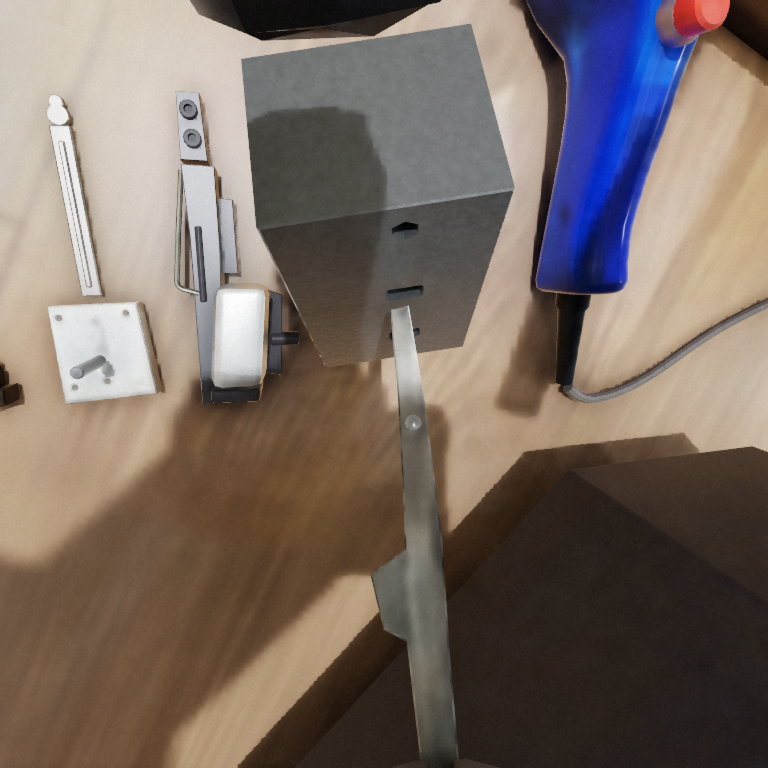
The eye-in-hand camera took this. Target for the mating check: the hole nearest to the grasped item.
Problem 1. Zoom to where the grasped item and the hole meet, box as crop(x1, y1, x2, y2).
crop(290, 240, 460, 410)
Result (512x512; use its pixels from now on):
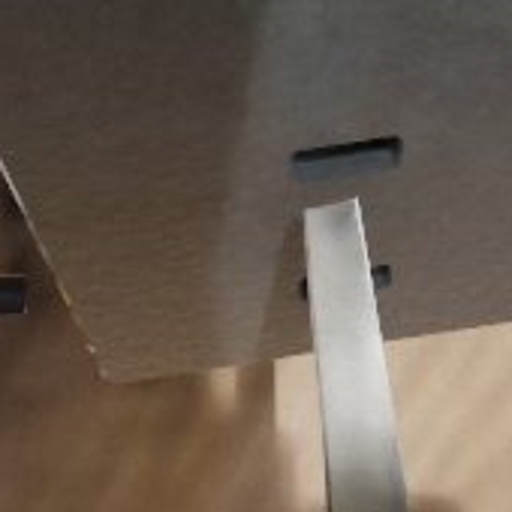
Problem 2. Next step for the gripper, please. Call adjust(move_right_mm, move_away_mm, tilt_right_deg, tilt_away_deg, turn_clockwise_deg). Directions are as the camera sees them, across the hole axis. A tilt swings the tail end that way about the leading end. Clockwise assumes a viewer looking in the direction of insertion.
adjust(2.0, -0.2, 4, 8, 2)
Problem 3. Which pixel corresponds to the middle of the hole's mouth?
(345, 160)
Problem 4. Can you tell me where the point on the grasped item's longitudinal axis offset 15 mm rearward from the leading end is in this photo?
(345, 358)
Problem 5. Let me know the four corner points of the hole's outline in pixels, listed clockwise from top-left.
(288, 152), (403, 134), (400, 168), (290, 185)
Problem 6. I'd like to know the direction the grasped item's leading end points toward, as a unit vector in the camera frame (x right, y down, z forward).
[-0.07, -0.91, 0.40]
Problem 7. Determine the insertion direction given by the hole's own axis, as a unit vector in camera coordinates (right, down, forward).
[-0.15, -0.95, 0.28]
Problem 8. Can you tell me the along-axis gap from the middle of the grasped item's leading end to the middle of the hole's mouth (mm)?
4
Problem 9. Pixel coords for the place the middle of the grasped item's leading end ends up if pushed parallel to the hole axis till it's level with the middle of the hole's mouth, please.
(323, 165)
